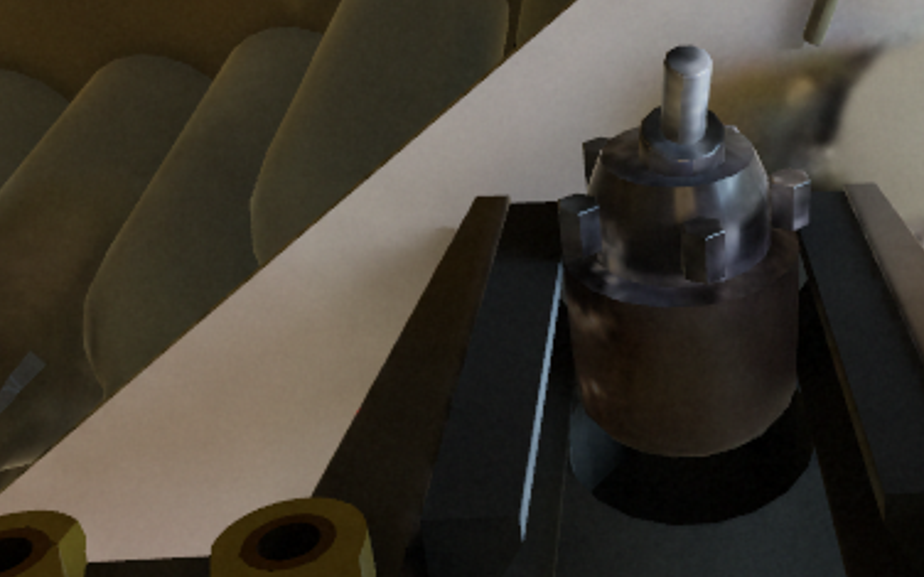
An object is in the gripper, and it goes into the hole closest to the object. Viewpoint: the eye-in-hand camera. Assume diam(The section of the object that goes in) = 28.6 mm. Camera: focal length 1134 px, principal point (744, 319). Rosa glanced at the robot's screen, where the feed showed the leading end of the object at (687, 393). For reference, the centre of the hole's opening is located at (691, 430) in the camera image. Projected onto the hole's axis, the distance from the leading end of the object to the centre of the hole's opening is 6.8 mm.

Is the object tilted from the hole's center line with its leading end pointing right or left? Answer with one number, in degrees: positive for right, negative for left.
0
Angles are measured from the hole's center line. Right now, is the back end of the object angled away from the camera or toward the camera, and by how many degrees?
Away from the camera, 4 degrees
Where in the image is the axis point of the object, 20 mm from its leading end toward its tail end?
(682, 264)
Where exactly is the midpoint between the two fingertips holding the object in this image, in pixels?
(681, 268)
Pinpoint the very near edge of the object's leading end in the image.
(690, 462)
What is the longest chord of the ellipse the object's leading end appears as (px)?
209
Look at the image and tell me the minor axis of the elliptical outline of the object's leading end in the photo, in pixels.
126
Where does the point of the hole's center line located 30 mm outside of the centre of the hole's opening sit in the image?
(682, 250)
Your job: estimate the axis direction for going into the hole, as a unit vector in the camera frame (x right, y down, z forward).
[0.01, 0.79, 0.62]
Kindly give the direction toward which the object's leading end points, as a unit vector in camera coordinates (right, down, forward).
[0.01, 0.83, 0.55]
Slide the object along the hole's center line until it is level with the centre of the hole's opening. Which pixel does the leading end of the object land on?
(689, 430)
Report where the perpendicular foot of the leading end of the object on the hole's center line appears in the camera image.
(689, 393)
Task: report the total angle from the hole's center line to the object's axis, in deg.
4
